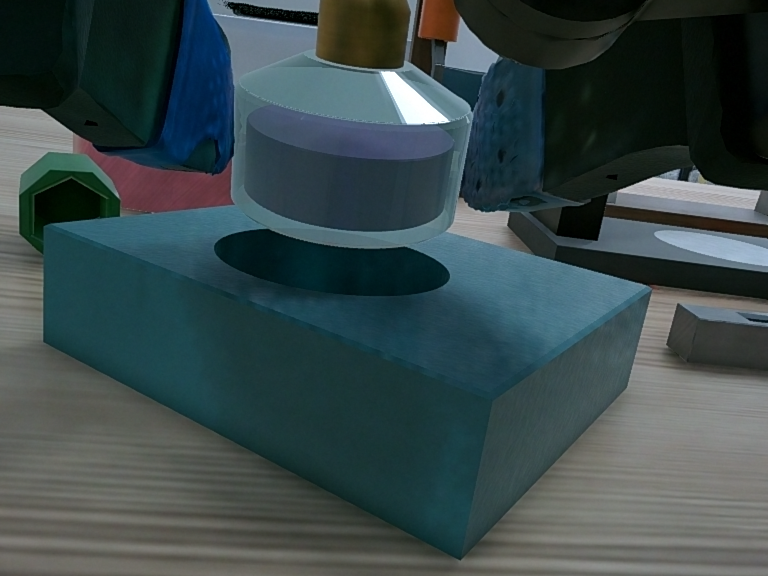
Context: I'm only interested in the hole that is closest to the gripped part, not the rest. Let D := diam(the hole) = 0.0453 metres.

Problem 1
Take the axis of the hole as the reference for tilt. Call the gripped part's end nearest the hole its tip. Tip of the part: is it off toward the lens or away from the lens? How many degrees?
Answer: Away from the lens, 10°

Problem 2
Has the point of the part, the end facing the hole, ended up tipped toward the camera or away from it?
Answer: Away from it

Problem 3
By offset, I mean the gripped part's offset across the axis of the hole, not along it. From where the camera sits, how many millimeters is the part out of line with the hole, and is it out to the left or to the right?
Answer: 0.6 mm, to the right

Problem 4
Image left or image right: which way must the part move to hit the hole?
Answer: Image left

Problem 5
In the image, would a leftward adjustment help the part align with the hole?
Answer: Yes

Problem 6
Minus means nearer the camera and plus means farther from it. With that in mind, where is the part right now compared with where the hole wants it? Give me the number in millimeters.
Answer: +5.5 mm

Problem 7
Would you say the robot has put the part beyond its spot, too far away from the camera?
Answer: Yes
